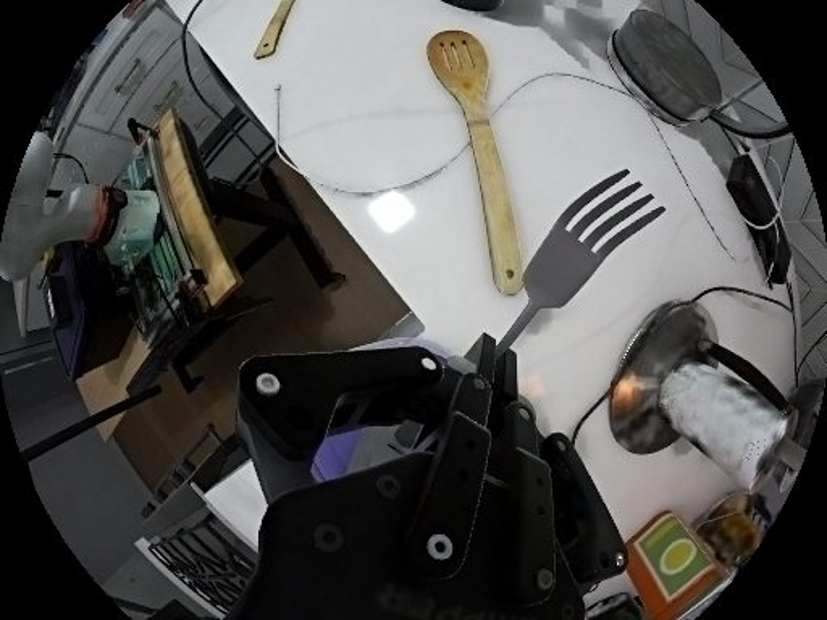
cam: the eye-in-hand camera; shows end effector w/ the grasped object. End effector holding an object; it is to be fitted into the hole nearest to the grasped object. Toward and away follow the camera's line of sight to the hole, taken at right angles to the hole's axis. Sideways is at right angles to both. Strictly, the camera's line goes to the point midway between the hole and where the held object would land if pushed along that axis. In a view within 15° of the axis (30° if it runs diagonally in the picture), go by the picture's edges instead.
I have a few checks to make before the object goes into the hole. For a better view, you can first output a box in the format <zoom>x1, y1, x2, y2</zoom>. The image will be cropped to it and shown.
<zoom>310, 360, 480, 530</zoom>
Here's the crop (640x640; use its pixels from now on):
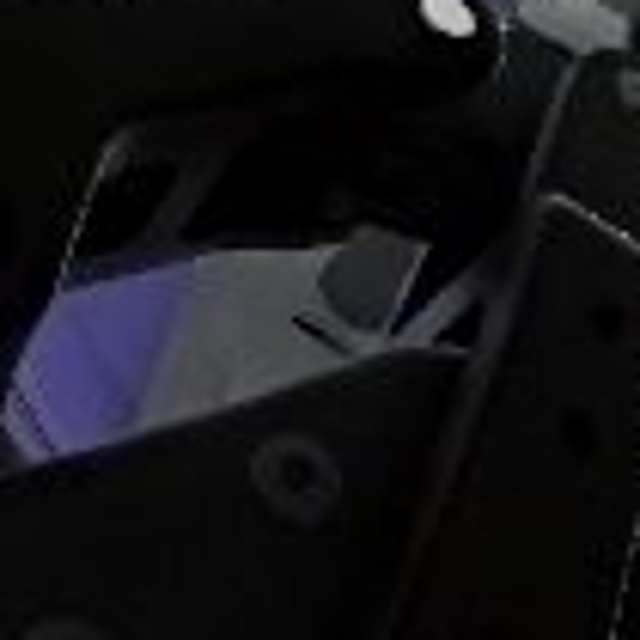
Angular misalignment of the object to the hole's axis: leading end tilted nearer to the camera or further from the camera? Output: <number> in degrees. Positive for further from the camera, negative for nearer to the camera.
+22
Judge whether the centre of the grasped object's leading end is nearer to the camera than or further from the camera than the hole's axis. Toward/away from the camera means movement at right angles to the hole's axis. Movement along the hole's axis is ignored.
Further
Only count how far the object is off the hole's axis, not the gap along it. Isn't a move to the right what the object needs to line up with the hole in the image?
Yes
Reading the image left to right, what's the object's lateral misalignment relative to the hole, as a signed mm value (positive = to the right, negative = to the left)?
-2.8 mm
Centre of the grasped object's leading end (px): (352, 322)
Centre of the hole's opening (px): (344, 351)
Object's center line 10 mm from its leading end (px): (378, 298)
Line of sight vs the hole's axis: 58°
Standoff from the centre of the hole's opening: 3.4 mm
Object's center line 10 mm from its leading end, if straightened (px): (387, 288)
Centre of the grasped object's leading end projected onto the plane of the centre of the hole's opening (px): (340, 333)
